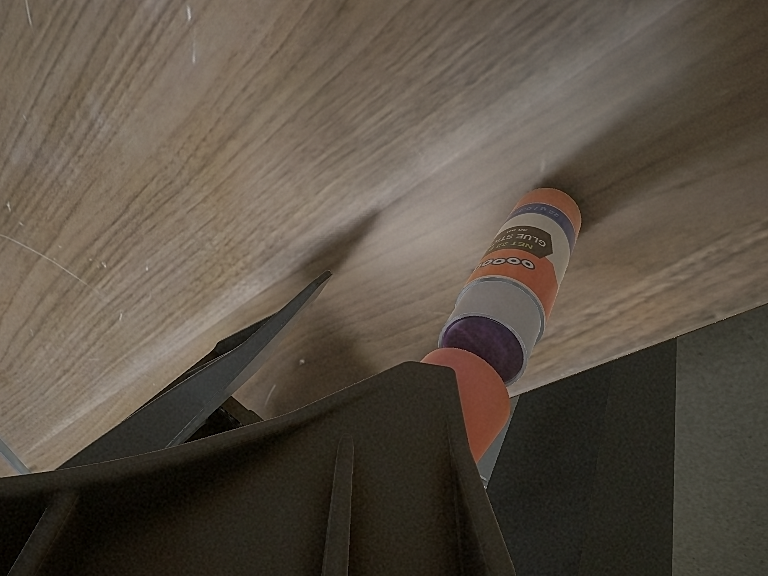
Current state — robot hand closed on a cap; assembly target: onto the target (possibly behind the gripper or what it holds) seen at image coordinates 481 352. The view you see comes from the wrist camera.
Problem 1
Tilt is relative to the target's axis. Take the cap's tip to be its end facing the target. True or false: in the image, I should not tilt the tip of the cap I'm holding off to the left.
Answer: False
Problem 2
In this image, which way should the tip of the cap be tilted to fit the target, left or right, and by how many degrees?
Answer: Left, 9.5 degrees
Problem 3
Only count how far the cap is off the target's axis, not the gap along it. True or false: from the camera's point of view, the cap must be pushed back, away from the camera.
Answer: False
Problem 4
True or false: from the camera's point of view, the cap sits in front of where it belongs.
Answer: False
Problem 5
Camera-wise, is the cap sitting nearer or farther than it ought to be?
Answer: farther
